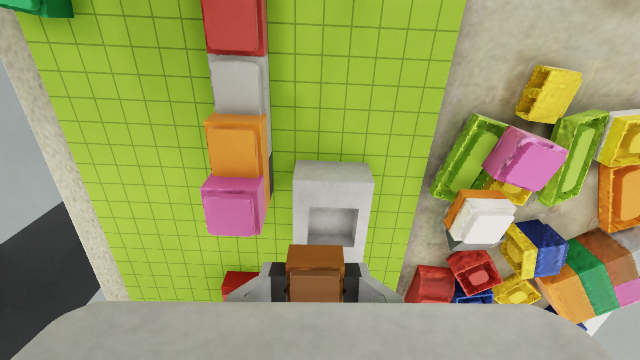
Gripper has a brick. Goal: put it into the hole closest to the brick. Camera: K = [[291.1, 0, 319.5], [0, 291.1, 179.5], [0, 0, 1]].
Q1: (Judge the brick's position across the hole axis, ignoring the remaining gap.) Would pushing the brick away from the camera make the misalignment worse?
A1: Yes
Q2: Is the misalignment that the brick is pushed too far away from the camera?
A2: Yes
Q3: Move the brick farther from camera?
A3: No
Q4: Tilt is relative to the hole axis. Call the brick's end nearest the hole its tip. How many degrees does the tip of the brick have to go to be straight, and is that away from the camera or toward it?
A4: 4.6°, toward the camera
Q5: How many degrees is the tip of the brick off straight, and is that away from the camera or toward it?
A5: 4.6°, away from the camera
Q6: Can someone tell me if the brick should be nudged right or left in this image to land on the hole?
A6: It should be nudged right.
